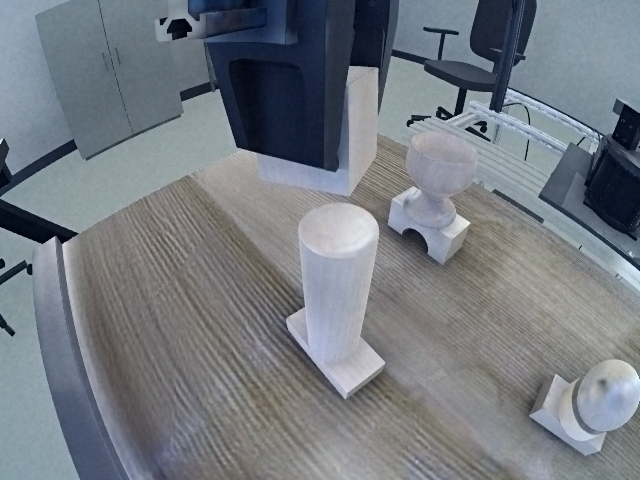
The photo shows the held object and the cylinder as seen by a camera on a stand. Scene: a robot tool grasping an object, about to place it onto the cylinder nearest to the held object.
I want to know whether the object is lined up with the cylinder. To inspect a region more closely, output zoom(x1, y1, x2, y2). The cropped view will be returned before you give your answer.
zoom(220, 100, 400, 280)
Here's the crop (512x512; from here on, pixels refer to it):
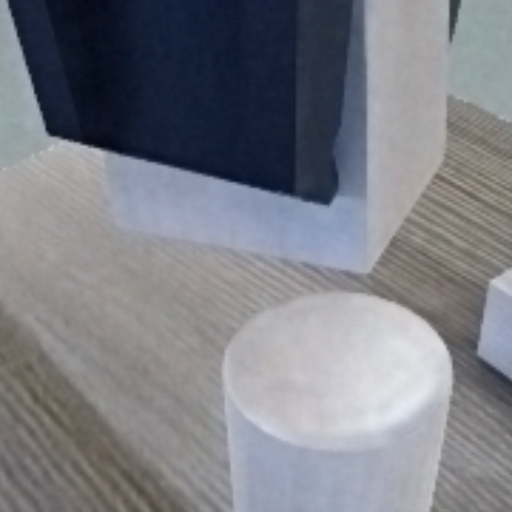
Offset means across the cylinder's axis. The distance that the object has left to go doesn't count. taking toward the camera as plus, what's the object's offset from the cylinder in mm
-4.2 mm
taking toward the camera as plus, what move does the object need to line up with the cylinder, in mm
+4.2 mm
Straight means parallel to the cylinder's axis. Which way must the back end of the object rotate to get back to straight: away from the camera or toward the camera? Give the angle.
Toward the camera, 5°
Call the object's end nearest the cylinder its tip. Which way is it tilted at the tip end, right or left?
right
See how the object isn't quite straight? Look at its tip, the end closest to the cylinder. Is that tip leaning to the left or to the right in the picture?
Right
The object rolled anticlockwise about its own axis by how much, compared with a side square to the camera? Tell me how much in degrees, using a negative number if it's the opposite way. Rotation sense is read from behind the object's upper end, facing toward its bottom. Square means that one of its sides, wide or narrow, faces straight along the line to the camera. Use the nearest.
-25
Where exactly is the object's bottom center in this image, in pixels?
(289, 190)
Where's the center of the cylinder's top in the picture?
(338, 360)
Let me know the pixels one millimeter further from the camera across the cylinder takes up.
5.4
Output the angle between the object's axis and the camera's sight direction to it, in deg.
63
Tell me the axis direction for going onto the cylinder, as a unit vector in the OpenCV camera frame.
[0.01, 0.70, 0.72]
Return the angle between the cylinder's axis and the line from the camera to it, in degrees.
47
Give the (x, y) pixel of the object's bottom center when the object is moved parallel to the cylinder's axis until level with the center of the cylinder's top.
(291, 338)
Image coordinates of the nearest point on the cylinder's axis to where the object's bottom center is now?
(343, 211)
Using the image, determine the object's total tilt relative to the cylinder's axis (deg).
6
